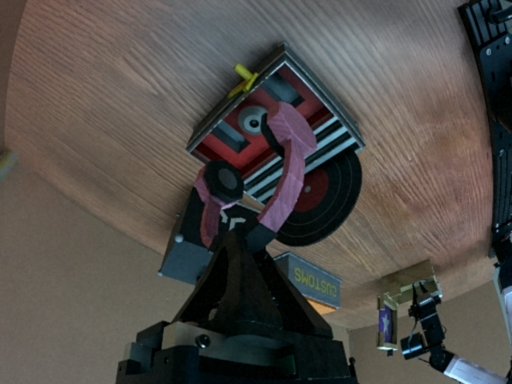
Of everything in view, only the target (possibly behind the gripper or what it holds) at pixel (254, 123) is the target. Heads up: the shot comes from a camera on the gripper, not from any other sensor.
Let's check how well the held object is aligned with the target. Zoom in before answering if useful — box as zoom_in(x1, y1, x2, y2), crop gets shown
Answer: zoom_in(160, 70, 320, 230)
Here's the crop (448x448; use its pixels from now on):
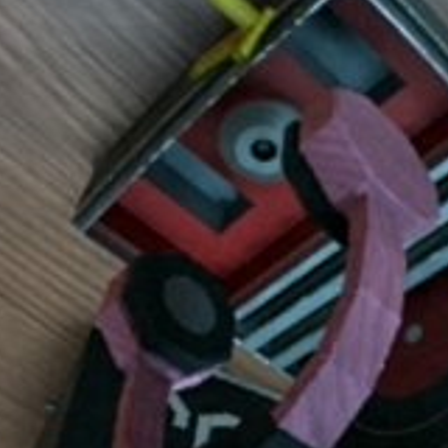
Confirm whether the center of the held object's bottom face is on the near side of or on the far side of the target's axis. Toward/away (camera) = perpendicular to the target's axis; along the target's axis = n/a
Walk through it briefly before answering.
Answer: Leading end at (261, 211), target at (263, 150)
Gap along the axis ≈ 46.3 mm
Pushed straight on, it lands at (270, 142)
Its miss has a component of 9.3 px to the near side
Scale that way ≈ 2.2 px/mm
Offset = 9.3 / 2.2 = 4.2 mm
Answer: near side
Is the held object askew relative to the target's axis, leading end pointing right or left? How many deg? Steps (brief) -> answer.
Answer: Leading end at (261, 211)
50 mm back along its center line: (246, 318)
If it were straight, that would be at (248, 317)
The difference has a component of 1.6 px left
At about 3.59 px/mm, that's 1.6 / 3.59 = 0.4 mm
Its back end leans asin(0.4 / 50) = 0° that way
Answer: 0°
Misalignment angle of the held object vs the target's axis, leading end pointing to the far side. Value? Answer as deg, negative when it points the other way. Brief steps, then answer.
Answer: If it were straight, the held object would be seen about 36° from end-on
It's seen about 37° from end-on
Its back end leans 37 - 36 = 1° to the far side, so its leading end points to the near side
Answer: -1
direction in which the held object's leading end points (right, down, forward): [0.08, -0.73, 0.68]
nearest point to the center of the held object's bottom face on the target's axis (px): (254, 221)
